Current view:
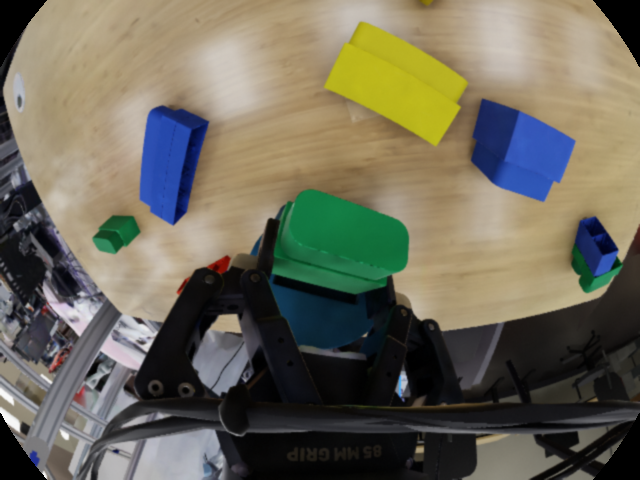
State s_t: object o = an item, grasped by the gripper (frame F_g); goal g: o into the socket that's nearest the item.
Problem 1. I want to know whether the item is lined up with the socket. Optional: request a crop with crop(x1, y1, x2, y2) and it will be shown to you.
crop(200, 160, 400, 360)
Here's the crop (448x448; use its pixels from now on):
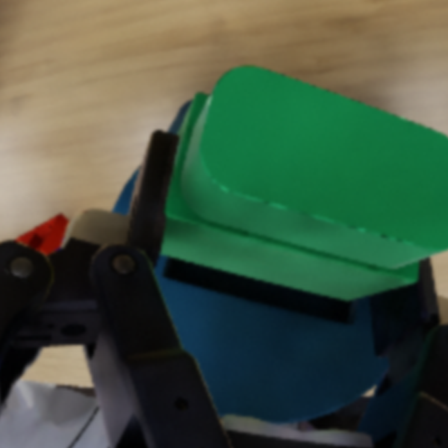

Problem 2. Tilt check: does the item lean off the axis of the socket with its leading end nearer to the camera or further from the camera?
Further

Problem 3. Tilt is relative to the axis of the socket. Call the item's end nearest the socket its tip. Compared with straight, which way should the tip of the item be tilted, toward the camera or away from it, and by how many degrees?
Toward the camera, 3°

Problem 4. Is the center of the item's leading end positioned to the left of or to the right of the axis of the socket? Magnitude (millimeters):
Left, 5 mm

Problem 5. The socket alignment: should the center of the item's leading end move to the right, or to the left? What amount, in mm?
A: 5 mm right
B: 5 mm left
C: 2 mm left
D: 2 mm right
A

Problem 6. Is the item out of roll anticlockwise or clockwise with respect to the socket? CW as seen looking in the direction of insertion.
Anticlockwise

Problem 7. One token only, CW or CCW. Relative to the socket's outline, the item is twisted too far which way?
CCW

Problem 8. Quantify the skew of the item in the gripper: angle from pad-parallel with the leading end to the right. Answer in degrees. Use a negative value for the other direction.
1
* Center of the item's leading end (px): [261, 226]
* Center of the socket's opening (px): [269, 255]
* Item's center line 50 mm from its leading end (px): [333, 172]
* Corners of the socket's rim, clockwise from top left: [189, 186], [370, 233], [353, 325], [161, 276]
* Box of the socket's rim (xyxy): [161, 186, 370, 325]
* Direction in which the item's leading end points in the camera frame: [-0.32, 0.31, 0.90]
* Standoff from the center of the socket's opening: 27 mm
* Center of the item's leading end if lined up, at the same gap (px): [280, 227]
